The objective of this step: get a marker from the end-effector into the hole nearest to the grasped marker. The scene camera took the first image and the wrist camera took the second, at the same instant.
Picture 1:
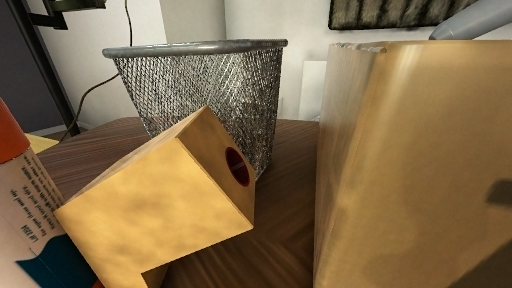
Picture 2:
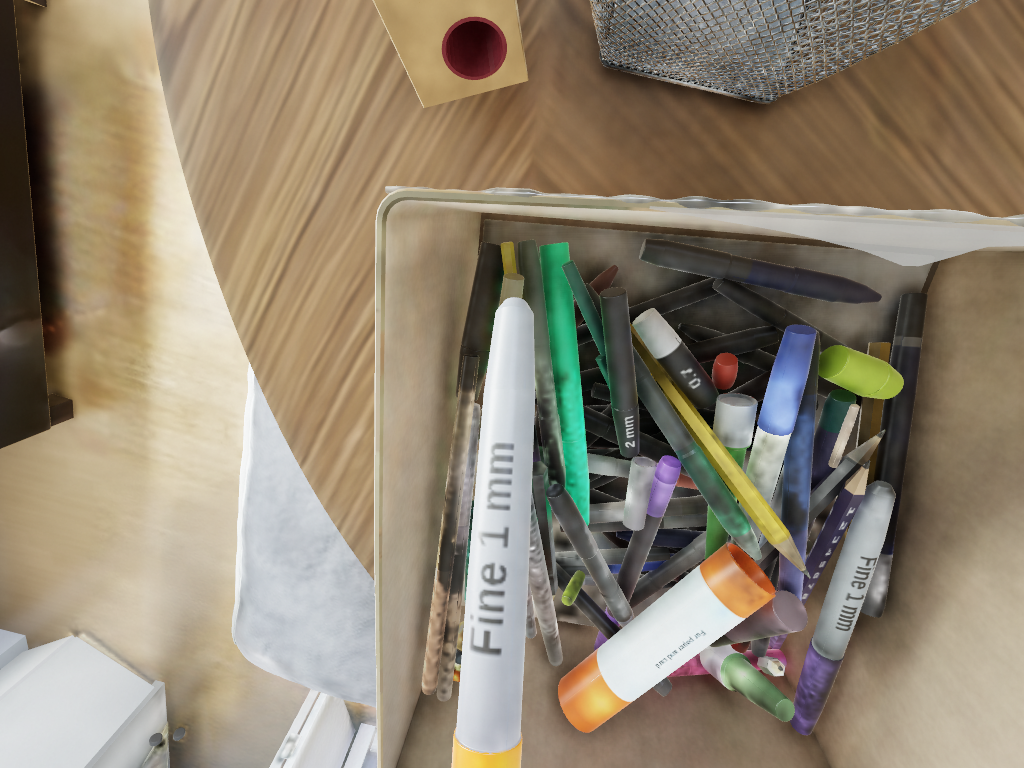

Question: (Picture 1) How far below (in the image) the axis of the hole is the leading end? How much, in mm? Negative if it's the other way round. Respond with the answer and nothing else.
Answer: -7

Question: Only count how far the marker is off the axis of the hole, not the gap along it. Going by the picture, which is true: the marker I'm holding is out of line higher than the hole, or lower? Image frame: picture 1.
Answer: higher

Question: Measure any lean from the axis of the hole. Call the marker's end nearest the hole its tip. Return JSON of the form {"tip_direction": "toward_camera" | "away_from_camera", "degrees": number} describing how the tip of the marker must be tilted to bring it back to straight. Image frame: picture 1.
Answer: {"tip_direction": "toward_camera", "degrees": 10}

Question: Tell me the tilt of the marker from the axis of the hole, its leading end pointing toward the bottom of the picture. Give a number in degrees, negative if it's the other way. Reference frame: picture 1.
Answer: -1

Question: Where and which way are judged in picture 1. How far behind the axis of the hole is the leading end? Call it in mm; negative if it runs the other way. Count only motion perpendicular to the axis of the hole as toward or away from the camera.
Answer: 1

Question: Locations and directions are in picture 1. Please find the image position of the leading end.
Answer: [432, 42]

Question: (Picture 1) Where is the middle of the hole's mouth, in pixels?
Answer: [238, 166]

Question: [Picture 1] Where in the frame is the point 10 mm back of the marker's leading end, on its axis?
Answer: [471, 22]

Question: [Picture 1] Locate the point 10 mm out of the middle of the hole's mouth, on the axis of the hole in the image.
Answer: [258, 156]

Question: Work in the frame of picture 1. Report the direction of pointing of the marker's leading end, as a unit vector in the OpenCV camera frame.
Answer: [-0.82, 0.40, 0.41]

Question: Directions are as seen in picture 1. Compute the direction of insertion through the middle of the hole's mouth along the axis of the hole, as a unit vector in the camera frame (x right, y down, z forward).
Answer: [-0.86, 0.45, 0.25]

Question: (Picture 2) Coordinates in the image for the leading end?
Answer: [515, 301]

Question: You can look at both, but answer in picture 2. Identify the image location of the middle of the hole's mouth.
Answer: [474, 50]

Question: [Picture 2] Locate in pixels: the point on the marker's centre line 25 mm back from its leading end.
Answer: [508, 408]

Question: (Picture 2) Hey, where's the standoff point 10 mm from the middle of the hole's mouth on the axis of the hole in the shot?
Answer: [477, 79]

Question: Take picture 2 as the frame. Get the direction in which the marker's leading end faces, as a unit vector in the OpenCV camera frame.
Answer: [0.06, -0.97, 0.23]

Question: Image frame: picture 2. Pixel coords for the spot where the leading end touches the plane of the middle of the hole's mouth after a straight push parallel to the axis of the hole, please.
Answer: [481, 25]

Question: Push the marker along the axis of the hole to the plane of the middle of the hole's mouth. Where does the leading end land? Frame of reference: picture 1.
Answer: [231, 150]

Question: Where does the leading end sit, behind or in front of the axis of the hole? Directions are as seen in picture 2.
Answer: in front
